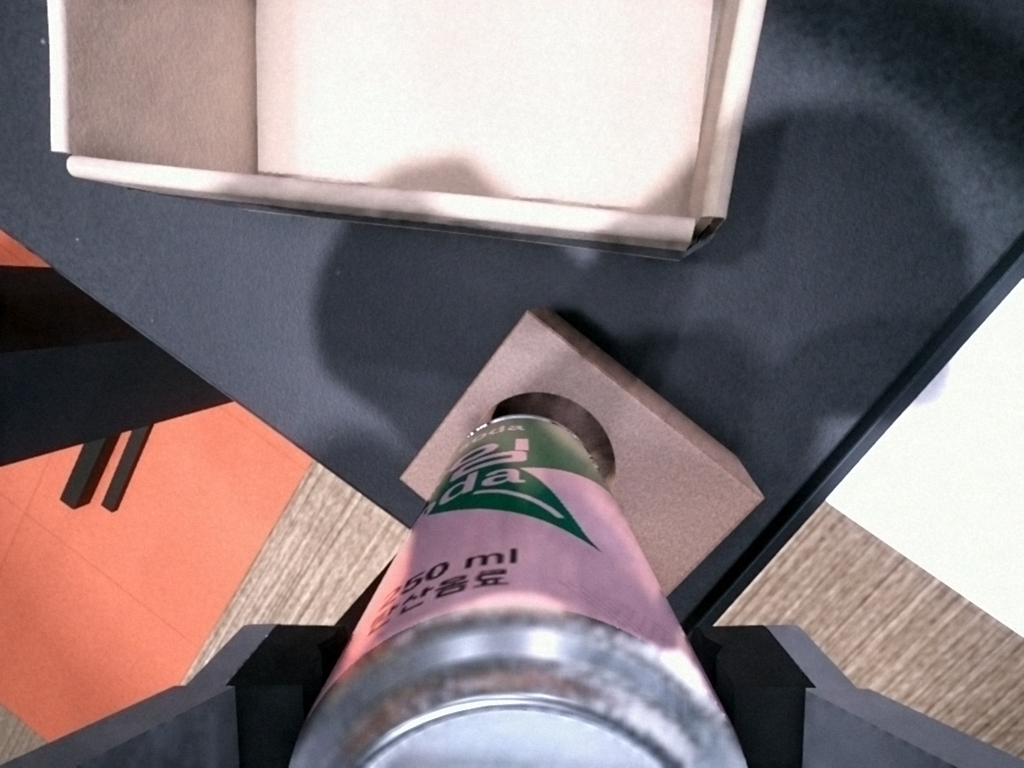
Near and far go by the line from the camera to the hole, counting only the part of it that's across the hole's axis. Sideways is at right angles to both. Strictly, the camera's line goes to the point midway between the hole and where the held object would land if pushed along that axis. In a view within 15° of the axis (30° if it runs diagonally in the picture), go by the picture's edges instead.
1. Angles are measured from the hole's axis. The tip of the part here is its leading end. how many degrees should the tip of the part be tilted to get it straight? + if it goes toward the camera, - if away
+7.3°
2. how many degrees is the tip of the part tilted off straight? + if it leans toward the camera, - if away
-7.3°
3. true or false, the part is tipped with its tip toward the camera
false
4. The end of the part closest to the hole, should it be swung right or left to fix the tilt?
It should be swung right.
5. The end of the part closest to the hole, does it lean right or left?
It leans left.
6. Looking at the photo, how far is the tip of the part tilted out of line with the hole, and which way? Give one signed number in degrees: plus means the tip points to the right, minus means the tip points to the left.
-7.7°
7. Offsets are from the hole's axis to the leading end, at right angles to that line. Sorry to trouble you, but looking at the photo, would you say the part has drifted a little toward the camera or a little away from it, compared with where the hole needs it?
away
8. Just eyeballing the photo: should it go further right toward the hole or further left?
It should go further right.
